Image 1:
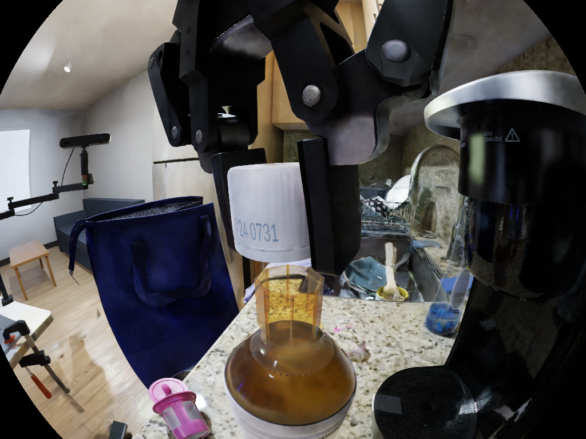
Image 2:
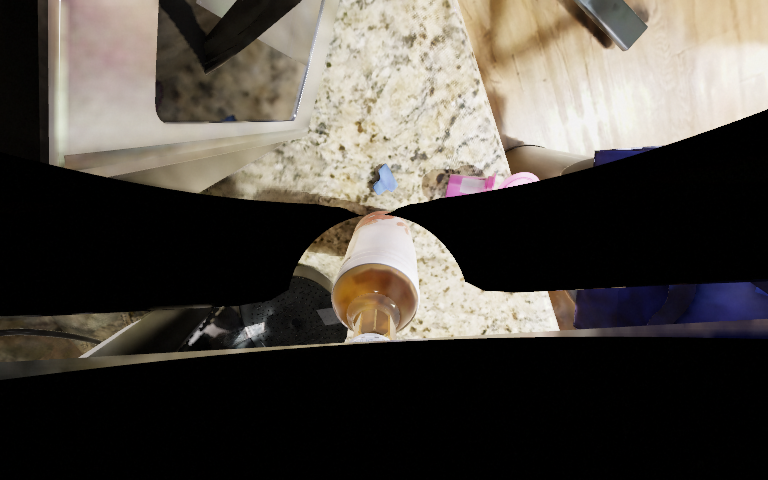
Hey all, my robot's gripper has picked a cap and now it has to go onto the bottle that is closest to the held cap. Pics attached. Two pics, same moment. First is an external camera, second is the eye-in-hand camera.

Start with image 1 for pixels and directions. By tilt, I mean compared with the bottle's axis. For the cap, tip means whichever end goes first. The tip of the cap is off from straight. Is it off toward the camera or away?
away
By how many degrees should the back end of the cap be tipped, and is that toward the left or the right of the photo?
2.8°, toward the right.
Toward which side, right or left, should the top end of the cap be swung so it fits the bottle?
right
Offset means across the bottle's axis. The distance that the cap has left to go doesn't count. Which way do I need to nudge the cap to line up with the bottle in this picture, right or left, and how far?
Right, 2.8 mm
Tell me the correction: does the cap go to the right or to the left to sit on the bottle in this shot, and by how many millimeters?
To the right, 2.8 millimeters
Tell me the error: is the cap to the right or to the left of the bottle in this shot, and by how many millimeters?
To the left, 2.8 millimeters
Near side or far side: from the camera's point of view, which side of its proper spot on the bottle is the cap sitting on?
Near side
